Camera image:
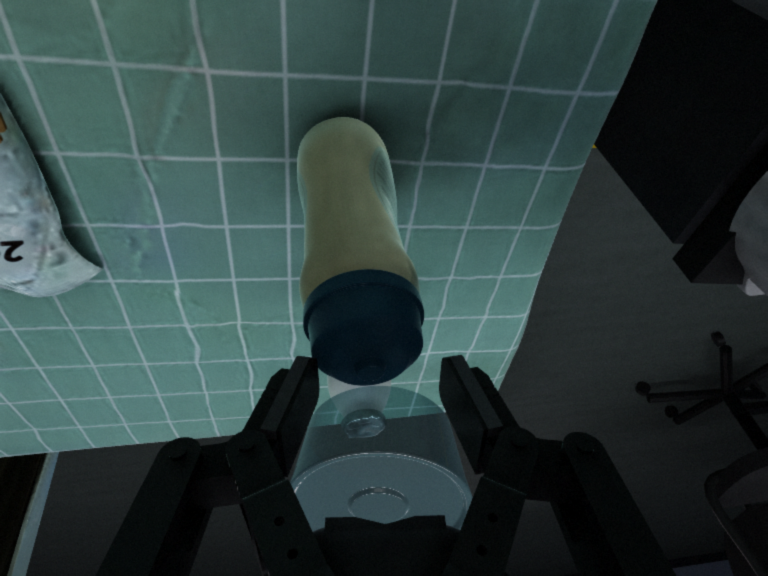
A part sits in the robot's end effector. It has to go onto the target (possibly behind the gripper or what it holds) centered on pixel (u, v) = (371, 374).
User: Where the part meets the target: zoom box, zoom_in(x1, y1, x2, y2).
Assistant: zoom_in(270, 280, 550, 560)
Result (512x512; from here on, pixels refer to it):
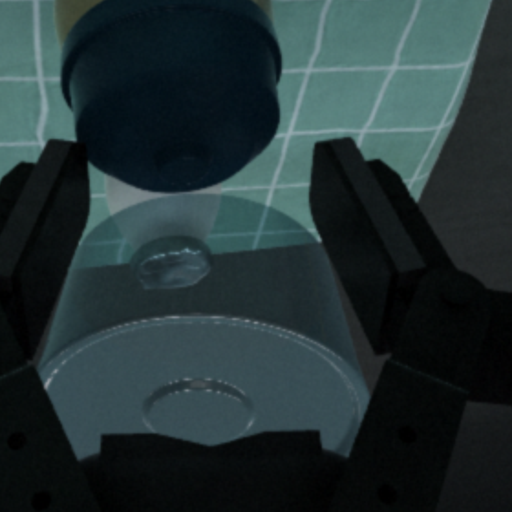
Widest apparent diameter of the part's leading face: 265 px
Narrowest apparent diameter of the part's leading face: 173 px
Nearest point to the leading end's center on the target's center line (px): [200, 287]
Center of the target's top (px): [185, 172]
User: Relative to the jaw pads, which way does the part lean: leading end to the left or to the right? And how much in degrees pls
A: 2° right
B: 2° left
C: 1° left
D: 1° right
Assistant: A
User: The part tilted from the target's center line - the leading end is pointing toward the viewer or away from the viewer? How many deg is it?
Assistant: Away, 14°
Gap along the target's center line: 25 mm
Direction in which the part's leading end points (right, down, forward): [0.00, -0.56, 0.83]
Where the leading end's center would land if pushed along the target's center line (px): [185, 171]
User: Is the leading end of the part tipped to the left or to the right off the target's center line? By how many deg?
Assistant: Right, 7°
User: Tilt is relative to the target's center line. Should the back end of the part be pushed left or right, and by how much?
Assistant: Right, 7°
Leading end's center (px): [200, 286]
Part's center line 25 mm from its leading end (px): [198, 415]
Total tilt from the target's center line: 15°
